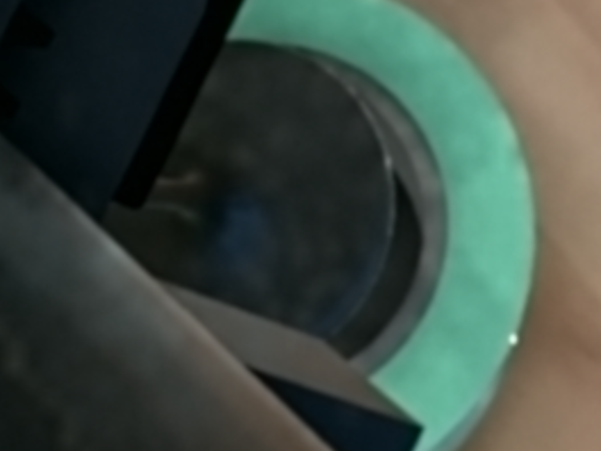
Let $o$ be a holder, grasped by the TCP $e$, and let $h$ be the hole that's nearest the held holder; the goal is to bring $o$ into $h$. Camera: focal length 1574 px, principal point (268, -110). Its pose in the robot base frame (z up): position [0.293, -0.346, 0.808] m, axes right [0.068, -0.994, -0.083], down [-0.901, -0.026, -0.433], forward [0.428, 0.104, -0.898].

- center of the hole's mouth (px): (261, 219)
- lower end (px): (236, 200)
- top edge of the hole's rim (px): (261, 64)
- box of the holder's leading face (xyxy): [87, 41, 393, 367]
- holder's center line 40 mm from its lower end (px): (176, 195)
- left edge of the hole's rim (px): (100, 222)
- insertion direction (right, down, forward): [0.08, 0.43, 0.90]
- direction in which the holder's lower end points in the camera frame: [0.27, 0.21, 0.94]

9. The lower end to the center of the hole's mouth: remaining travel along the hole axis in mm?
Unclear from nearly end-on: about 0 to 17 mm. A look from the side would settle it.
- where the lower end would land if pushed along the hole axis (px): (242, 215)

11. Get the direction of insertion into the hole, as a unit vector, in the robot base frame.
[0.00, 0.00, -1.00]

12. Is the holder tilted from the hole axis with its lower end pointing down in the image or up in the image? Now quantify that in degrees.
up, 13°

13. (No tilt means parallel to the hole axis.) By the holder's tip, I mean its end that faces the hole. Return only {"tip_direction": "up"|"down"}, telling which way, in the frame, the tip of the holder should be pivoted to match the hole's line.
{"tip_direction": "down"}

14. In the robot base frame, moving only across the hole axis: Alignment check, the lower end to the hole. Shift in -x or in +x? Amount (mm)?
-x, 0.7 mm

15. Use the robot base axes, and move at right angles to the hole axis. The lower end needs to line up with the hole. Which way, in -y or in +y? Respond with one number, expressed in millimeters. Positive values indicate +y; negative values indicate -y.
-4.2

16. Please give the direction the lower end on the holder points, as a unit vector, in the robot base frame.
[0.23, -0.18, -0.96]

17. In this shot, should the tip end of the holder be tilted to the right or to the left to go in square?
It should be tilted to the left.

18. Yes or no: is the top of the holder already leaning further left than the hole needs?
yes

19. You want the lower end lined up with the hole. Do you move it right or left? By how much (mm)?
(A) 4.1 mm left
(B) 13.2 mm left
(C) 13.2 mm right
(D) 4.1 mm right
D

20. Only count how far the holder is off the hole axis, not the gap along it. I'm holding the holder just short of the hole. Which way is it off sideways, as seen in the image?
Left.

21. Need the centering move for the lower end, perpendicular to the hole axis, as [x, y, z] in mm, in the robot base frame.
[-0.7, -4.2, 0.0]
